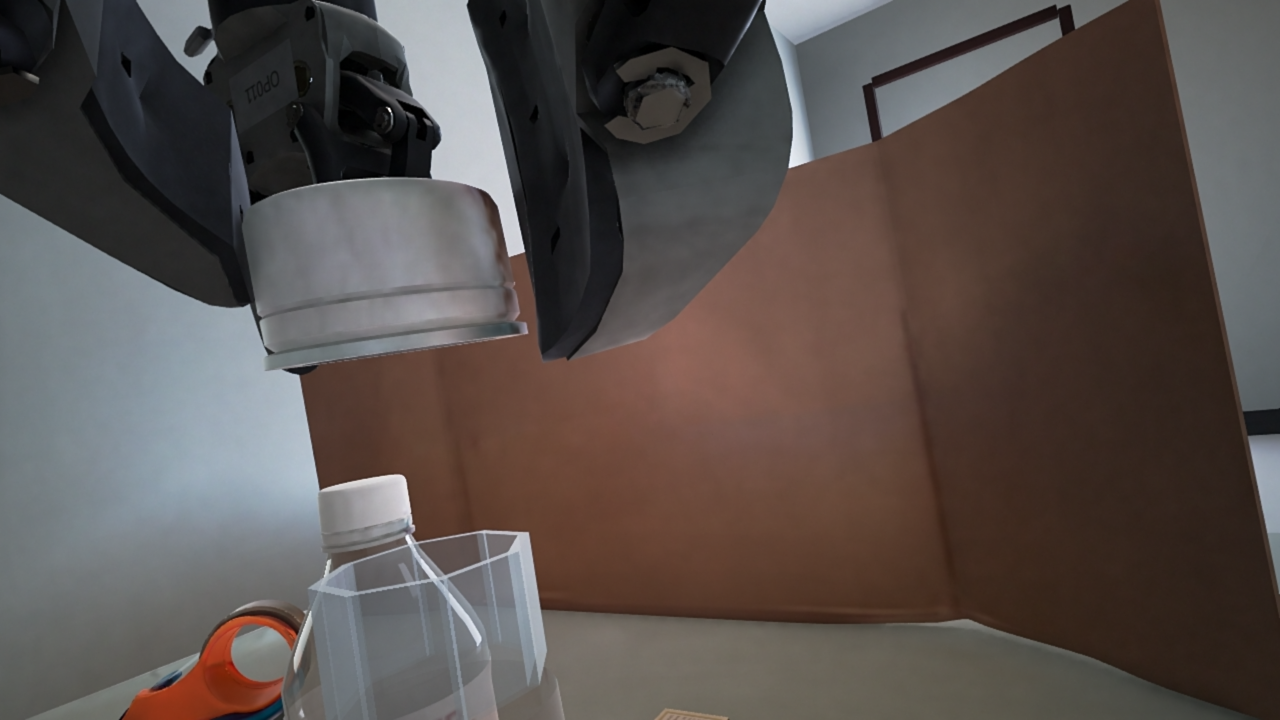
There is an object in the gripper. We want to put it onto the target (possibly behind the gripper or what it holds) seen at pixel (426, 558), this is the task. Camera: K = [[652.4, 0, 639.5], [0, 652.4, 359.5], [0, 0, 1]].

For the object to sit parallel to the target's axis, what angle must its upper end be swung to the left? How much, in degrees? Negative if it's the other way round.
-1
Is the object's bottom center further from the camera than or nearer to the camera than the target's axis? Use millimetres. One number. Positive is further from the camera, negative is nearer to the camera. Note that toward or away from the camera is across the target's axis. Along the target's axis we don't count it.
2.8
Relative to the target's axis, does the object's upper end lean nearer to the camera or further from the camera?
Nearer
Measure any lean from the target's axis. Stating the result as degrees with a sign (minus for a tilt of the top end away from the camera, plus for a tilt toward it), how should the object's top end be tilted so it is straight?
-5°
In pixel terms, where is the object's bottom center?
[404, 351]
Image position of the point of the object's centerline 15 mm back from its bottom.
[386, 240]
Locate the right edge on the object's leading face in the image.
[526, 333]
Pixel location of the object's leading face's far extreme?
[403, 352]
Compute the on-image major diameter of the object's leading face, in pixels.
267 px
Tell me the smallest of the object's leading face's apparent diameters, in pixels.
6 px
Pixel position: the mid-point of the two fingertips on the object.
[393, 267]
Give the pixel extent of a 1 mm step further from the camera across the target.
1.5
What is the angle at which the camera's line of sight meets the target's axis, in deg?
79°
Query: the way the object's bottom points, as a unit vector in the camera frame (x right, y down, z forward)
[0.14, 0.99, 0.05]
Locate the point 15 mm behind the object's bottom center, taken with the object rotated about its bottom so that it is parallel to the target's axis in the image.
[388, 242]
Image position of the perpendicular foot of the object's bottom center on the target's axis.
[395, 350]
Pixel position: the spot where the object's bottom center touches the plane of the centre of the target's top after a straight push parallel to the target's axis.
[434, 551]
